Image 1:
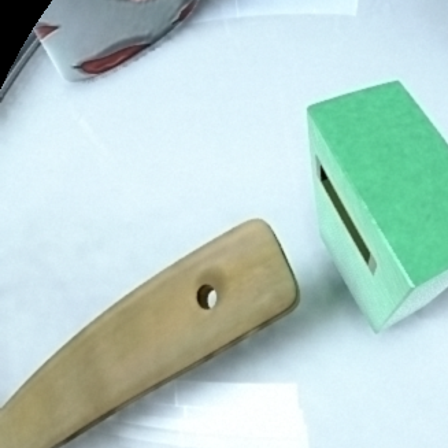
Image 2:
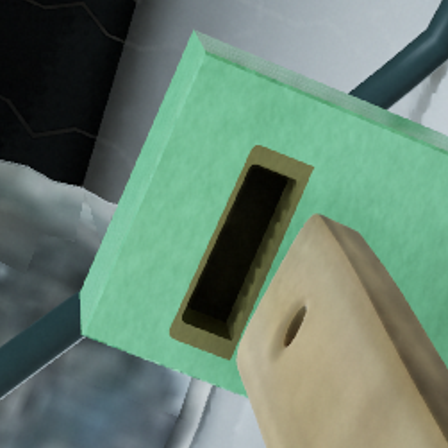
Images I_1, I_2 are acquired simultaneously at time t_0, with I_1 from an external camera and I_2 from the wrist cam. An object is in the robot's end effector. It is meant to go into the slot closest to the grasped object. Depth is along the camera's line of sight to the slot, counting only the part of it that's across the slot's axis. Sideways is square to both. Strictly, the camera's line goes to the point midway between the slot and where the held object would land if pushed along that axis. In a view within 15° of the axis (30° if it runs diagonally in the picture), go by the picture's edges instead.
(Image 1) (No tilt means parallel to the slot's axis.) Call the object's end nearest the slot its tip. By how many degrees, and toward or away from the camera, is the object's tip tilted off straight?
2 degrees, toward the camera.

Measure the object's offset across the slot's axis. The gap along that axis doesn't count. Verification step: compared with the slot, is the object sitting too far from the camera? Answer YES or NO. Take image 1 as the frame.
YES

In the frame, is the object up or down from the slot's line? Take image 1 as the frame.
It's down from the line in the frame.

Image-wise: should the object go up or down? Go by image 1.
Up

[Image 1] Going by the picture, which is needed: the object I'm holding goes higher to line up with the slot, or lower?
higher
